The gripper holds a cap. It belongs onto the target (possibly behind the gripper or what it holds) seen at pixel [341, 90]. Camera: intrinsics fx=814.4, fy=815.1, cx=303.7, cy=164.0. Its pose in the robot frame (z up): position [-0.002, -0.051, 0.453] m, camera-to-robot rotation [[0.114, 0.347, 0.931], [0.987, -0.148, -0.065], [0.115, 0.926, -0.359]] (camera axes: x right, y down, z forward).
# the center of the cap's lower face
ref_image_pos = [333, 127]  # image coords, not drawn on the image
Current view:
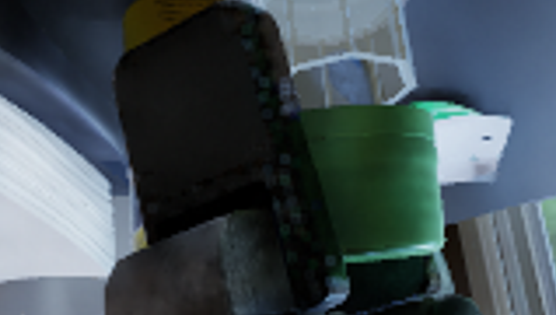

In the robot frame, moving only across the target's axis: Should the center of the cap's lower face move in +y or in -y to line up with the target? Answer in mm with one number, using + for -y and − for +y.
-1.7
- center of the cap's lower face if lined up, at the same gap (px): [346, 126]
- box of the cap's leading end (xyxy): [234, 103, 433, 146]
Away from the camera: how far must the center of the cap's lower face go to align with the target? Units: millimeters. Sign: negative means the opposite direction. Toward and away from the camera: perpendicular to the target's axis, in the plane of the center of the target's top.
0.4
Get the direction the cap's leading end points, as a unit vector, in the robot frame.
[-0.21, 0.04, -0.98]
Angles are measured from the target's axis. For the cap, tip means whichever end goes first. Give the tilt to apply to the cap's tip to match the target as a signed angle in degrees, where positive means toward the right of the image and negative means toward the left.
-2.4°
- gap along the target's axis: 5.3 mm
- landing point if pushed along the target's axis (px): [328, 90]
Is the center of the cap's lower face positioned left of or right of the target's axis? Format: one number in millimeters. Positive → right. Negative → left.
-1.7
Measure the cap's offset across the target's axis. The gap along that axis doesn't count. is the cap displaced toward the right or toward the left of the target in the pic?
toward the left
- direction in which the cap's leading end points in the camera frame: [-0.09, -0.98, 0.15]
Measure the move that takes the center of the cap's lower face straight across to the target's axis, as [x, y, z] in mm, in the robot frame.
[0.4, 1.7, 0.0]
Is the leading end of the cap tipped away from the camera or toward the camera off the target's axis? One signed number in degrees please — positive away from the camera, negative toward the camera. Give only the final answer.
-12.1
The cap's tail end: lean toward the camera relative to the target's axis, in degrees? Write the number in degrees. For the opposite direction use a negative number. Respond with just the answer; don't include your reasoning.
-12.1
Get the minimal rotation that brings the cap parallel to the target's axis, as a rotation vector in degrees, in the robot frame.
[-3, -12, 0]
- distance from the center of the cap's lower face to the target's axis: 1.7 mm
